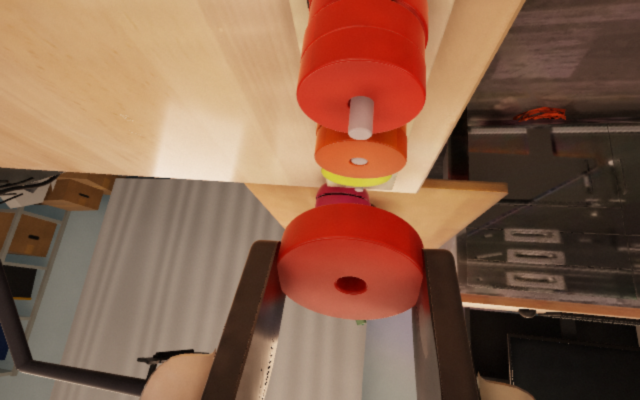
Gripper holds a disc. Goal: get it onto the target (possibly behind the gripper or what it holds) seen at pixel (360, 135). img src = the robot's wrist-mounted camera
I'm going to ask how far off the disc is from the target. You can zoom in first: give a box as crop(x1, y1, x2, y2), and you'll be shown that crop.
crop(270, 90, 500, 320)
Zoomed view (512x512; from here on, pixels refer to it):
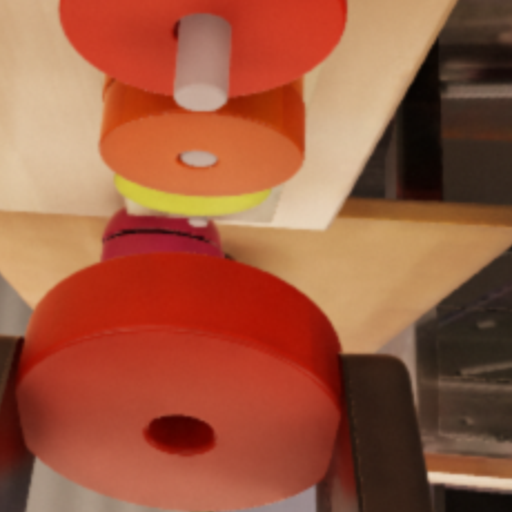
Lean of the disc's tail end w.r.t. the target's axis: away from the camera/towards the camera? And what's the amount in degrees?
27.2° towards
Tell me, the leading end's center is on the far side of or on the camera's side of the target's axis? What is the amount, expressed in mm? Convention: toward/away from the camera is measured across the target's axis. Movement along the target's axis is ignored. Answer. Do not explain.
4.0 mm to the far side
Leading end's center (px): [180, 358]
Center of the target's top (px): [200, 100]
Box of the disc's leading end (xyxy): [26, 248, 342, 441]
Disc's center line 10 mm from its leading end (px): [174, 432]
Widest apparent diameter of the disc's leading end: 317 px
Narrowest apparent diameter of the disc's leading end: 190 px
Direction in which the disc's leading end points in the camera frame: [0.13, -0.70, 0.70]
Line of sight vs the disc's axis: 53.6°
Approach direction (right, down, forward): [0.10, -0.95, 0.30]
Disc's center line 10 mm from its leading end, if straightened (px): [174, 445]
